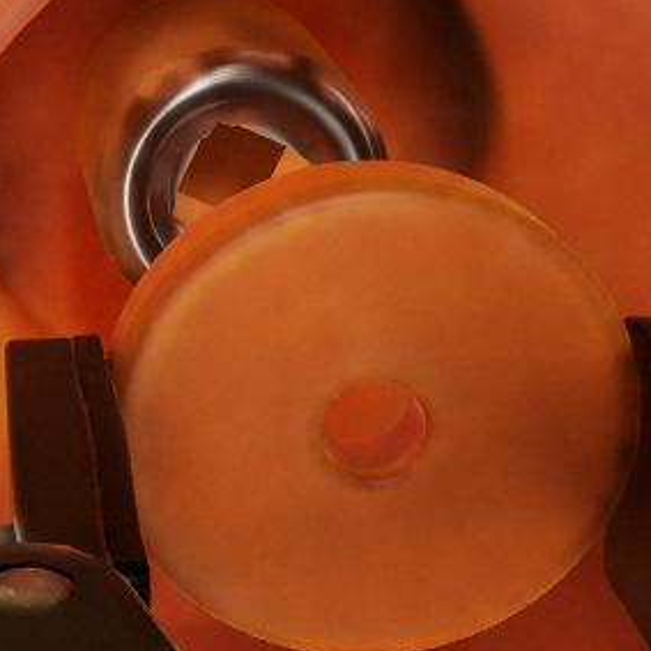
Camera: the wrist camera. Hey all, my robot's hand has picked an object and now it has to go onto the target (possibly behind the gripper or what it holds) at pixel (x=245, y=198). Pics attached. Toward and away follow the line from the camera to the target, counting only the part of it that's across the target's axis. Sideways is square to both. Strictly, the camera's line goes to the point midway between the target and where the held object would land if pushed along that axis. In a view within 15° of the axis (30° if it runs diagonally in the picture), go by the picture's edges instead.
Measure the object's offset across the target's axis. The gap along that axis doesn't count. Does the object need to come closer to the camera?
Yes.
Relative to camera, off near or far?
Far
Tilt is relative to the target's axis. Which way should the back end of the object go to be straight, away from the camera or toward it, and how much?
Toward the camera, 3.0 degrees.
